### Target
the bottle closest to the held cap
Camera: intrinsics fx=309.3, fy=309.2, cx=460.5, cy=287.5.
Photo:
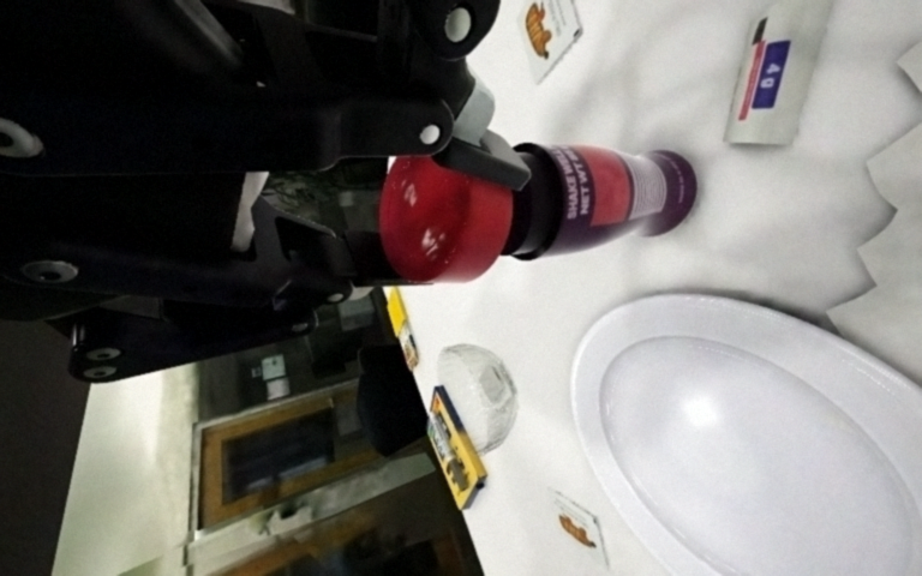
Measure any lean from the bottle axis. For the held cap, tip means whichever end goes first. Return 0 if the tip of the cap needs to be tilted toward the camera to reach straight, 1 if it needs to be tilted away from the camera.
0
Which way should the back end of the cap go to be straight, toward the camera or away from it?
Away from the camera, by 17°.
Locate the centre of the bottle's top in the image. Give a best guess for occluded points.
(499, 206)
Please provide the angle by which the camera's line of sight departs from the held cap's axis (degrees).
46
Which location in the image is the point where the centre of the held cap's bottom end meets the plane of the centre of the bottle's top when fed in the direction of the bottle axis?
(507, 213)
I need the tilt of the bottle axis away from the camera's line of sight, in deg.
55
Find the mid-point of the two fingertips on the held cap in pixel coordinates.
(471, 219)
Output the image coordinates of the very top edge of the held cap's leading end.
(464, 150)
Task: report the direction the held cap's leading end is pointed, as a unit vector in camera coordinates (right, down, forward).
[0.71, -0.01, 0.71]
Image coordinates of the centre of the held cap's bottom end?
(459, 218)
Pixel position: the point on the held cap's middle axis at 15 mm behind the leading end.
(428, 211)
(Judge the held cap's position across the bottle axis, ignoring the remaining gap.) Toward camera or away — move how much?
5.8 mm away from the camera.
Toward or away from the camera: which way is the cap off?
Toward the camera
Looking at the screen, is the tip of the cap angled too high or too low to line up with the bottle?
Too low
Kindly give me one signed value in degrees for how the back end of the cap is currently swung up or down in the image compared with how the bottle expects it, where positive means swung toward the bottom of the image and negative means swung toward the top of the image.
-12°
